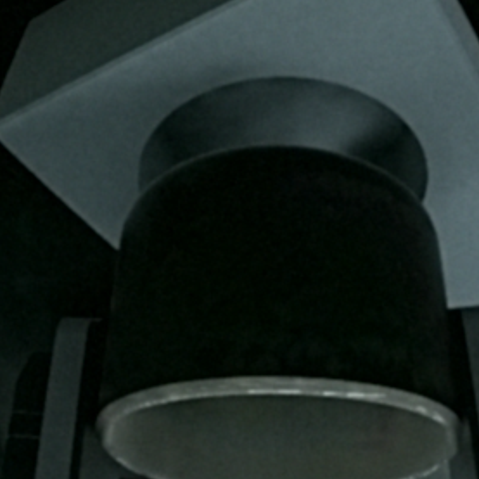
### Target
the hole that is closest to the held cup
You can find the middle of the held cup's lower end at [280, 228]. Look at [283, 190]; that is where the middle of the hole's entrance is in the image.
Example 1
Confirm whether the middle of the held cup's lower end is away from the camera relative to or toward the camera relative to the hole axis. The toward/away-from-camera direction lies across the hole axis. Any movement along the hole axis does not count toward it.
toward
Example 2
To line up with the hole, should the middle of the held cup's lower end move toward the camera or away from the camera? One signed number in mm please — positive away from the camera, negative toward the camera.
3
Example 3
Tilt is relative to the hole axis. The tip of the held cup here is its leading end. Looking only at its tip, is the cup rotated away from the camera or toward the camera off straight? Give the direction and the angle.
Toward the camera, 5.4°
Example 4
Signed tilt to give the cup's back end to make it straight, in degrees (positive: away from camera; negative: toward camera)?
-5.4°
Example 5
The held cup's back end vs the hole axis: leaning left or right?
left
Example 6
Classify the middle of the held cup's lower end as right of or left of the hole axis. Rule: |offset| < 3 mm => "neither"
neither
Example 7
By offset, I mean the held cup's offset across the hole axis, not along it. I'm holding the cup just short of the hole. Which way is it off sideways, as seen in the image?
Left.
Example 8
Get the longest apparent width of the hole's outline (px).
290
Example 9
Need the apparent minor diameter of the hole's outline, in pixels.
200
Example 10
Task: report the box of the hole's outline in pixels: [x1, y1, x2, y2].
[138, 76, 427, 276]
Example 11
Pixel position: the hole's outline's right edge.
[428, 186]
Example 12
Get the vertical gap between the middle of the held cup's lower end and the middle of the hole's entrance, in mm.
12
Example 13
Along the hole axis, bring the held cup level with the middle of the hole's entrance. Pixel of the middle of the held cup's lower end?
[279, 180]
